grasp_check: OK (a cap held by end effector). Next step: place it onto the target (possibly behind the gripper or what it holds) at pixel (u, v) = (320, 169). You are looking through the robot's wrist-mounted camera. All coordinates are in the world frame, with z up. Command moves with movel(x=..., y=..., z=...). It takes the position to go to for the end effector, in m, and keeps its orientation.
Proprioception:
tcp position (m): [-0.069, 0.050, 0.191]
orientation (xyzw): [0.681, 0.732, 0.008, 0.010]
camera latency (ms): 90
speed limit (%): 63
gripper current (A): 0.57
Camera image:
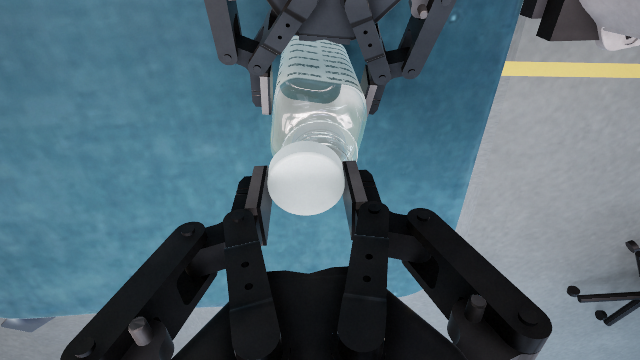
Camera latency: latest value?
90 ms
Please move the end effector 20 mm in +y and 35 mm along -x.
movel(x=-0.104, y=0.070, z=0.191)
